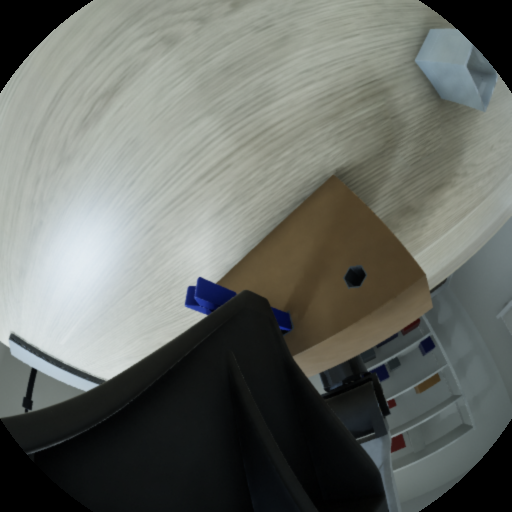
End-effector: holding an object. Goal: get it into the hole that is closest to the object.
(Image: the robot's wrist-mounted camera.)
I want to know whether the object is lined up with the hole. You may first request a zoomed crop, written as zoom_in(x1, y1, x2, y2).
zoom_in(200, 240, 340, 380)
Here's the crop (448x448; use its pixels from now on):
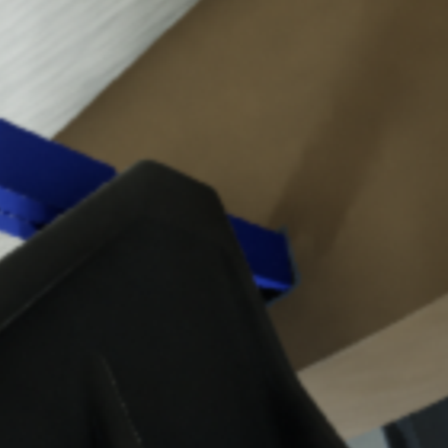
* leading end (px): (261, 273)
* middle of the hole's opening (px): (258, 275)
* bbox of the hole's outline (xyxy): [224, 228, 297, 320]
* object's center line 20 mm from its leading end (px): (153, 236)
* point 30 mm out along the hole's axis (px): (88, 218)
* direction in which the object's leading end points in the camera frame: [0.73, 0.43, 0.53]
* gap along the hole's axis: 1.9 mm
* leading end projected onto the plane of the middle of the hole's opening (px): (269, 275)
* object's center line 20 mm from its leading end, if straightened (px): (152, 238)
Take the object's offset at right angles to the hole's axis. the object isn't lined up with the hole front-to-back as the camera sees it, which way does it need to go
back, away from the camera
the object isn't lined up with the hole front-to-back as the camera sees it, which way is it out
forward, toward the camera
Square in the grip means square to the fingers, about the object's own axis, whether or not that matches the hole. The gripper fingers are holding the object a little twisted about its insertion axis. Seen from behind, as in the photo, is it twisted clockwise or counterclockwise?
Clockwise
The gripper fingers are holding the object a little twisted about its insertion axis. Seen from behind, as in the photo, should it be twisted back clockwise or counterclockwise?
Counterclockwise
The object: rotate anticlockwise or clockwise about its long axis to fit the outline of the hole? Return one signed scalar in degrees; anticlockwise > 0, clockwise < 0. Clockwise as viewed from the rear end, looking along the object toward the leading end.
8.5
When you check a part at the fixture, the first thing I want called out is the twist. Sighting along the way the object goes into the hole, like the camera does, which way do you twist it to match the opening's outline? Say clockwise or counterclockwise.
counterclockwise
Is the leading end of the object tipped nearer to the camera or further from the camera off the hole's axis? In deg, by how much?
0.0°
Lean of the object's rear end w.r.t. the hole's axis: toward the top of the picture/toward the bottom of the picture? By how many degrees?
0.8° up
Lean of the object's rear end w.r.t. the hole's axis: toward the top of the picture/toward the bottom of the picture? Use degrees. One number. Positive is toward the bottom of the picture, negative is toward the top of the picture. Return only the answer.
-0.8
